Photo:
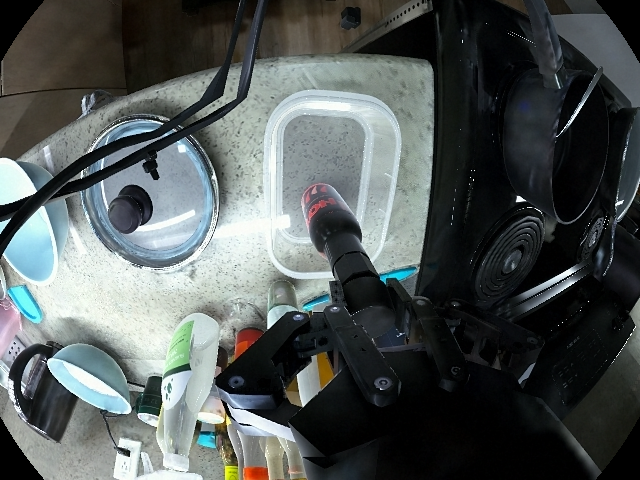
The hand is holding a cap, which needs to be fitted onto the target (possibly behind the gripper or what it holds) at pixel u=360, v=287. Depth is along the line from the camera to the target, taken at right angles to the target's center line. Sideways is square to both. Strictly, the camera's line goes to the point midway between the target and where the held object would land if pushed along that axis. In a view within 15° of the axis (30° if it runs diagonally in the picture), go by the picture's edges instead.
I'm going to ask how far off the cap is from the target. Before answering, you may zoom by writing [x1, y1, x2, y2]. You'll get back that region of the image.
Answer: [310, 240, 410, 340]
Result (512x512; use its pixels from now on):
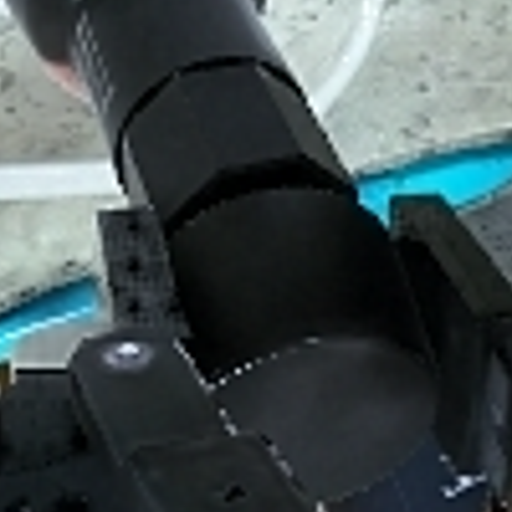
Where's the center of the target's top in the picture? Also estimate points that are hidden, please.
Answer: (260, 242)
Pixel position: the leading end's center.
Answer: (270, 285)
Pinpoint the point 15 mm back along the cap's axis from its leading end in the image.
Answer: (290, 367)
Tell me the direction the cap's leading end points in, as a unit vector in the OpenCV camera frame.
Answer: [-0.04, -0.52, 0.86]
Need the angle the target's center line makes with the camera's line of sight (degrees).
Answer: 45
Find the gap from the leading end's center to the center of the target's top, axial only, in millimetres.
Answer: 3.3
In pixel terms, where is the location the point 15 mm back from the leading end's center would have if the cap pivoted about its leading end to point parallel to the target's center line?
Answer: (305, 364)
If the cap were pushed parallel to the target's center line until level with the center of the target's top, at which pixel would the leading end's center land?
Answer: (262, 268)
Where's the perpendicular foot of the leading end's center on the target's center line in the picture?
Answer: (267, 258)
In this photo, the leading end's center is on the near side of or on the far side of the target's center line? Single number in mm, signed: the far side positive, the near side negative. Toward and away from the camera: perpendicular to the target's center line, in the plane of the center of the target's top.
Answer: 4.7
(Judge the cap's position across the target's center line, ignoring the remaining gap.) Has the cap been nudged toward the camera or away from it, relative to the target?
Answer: Away from it
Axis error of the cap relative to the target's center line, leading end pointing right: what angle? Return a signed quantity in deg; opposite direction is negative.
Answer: 7
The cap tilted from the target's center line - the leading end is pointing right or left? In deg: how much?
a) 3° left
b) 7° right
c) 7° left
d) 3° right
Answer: b
